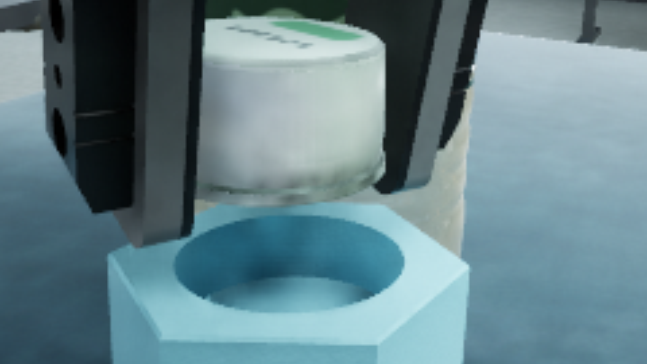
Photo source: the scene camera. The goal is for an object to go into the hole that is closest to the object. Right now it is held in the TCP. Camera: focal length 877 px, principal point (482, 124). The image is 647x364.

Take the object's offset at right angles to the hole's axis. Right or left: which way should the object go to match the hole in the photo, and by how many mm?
Right, 3.0 mm
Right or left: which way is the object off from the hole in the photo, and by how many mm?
Left, 3.0 mm
